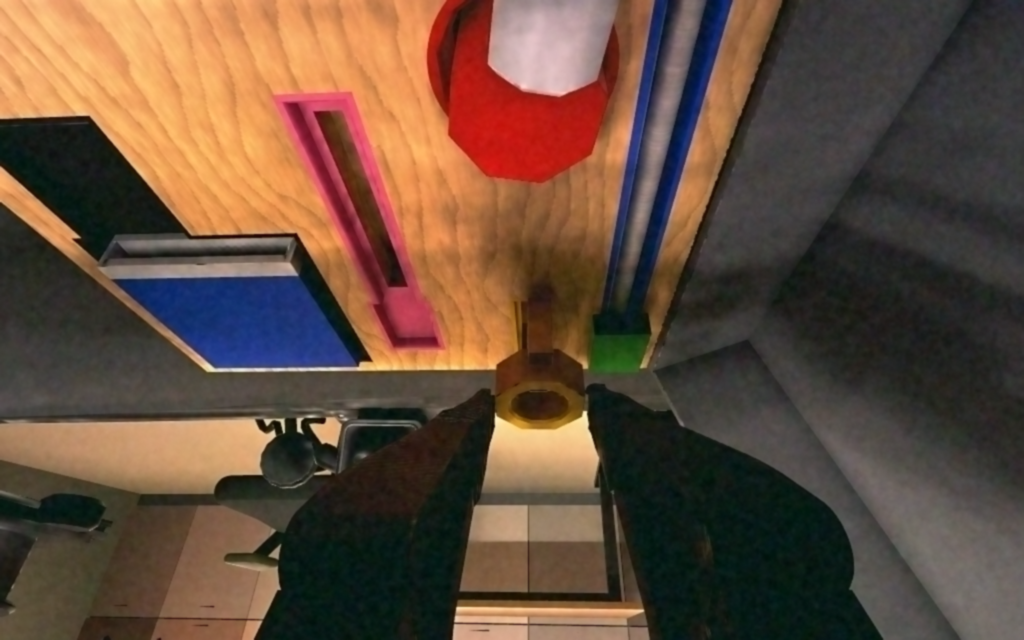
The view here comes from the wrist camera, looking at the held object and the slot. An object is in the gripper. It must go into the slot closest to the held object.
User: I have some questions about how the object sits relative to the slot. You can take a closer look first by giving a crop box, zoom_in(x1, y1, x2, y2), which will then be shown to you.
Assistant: zoom_in(420, 220, 620, 420)
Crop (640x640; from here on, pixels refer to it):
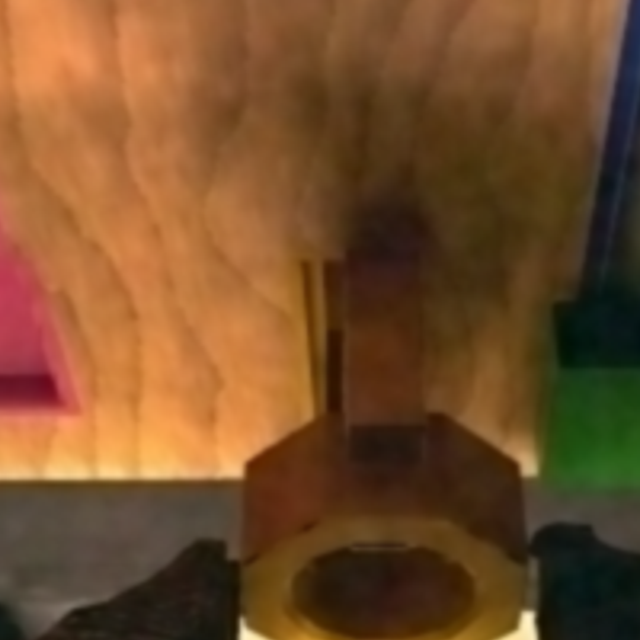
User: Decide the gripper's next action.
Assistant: Swing the object's back end 8.7 degrees to the far side, pivoting on its leading end. Move the object 2.1 mm left and 6.0 mm to the far side. Then guide it straight in.
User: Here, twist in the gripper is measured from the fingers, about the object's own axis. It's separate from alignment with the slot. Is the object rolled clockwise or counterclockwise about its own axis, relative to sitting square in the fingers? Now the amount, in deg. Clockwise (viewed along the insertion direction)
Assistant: Clockwise, 1.2 degrees
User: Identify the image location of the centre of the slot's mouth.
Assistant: [357, 366]
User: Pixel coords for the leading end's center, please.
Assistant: [377, 368]
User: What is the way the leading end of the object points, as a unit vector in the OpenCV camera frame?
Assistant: [0.02, -0.74, 0.67]
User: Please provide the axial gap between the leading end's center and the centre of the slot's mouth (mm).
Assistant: 4.0 mm
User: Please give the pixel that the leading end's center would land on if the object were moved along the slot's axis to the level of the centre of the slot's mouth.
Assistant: [377, 336]
